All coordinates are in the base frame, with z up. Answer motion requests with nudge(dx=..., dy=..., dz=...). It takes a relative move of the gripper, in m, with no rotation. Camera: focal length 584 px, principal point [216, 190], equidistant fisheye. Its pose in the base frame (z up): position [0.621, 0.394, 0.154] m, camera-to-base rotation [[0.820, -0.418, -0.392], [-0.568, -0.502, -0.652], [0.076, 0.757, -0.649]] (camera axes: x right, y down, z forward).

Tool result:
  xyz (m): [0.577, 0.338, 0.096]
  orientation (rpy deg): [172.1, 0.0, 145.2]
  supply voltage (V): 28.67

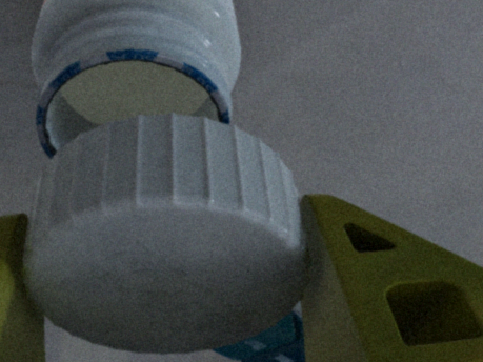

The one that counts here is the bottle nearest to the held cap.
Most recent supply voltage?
28.67 V
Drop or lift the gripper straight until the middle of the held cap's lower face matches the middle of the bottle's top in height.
nudge(dx=0.000, dy=0.000, dz=-0.019)
